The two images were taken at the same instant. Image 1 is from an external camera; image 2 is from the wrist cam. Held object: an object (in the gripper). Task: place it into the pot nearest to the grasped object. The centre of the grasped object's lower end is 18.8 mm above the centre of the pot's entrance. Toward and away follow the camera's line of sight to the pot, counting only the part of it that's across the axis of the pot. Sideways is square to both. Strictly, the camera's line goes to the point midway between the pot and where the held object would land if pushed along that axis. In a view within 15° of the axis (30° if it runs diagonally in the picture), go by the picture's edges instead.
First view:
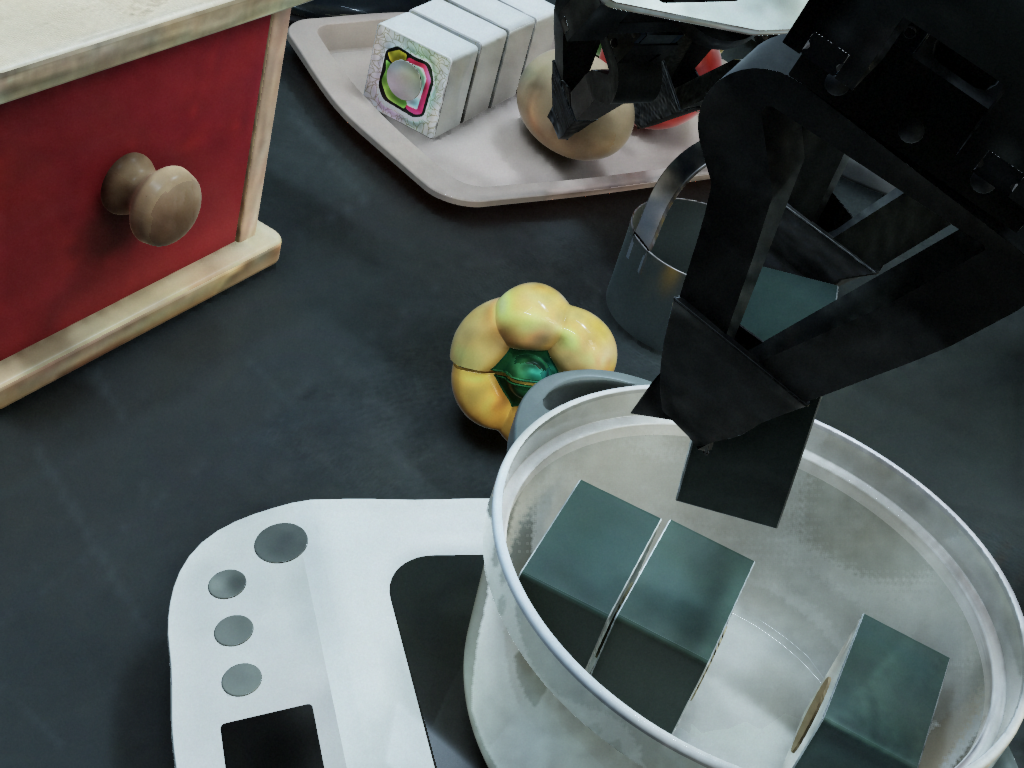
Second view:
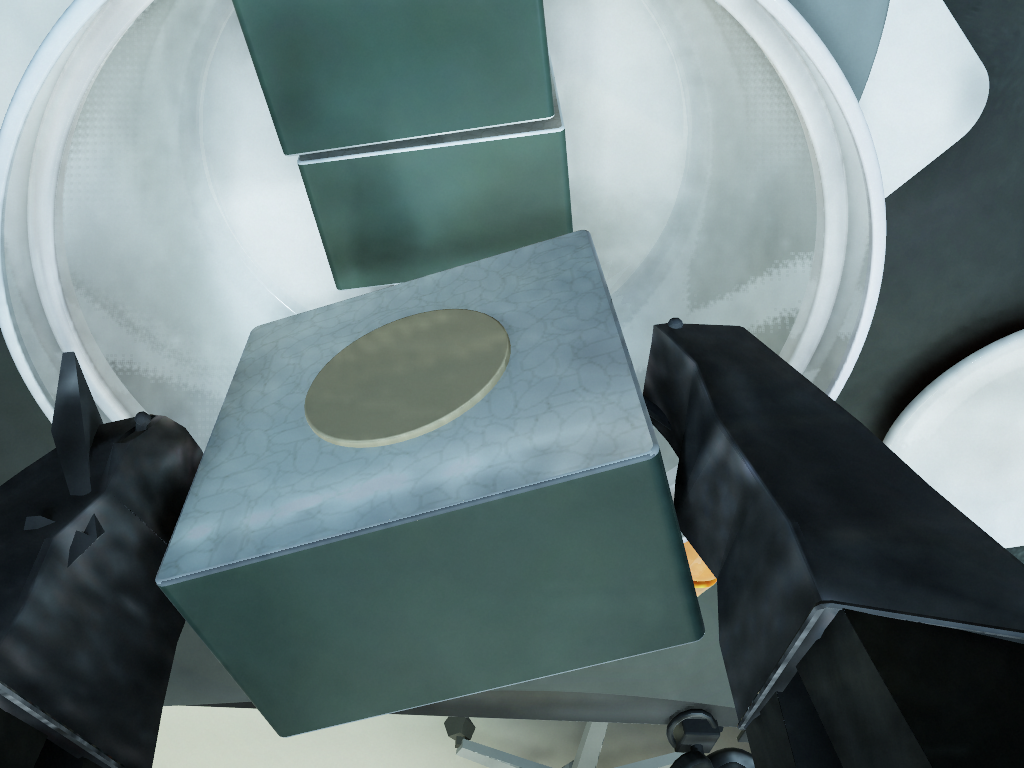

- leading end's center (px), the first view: (736, 463)
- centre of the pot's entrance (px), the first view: (763, 563)
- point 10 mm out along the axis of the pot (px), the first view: (780, 529)
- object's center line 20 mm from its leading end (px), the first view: (760, 382)
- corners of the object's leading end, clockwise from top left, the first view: (699, 403), (791, 428), (777, 531), (674, 502)
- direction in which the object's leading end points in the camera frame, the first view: [-0.16, 0.82, 0.55]
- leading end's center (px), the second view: (447, 356)
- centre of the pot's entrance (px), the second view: (452, 348)
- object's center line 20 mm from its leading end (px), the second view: (446, 475)
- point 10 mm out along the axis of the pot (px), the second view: (452, 397)
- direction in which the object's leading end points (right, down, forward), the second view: [-0.06, -0.57, 0.82]
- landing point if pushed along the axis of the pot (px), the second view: (449, 263)
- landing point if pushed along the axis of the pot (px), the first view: (706, 529)
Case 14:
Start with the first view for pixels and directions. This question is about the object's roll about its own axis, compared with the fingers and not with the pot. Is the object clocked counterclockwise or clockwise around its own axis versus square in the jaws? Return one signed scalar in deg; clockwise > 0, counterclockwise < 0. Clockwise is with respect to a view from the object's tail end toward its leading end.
-13
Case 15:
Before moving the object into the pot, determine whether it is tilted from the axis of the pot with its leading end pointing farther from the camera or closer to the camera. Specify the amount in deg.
1° closer
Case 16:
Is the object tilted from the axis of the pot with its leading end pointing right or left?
right
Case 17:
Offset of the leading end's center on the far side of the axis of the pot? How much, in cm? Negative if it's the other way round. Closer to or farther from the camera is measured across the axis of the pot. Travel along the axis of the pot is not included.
0.2
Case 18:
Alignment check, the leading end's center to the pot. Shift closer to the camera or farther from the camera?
closer
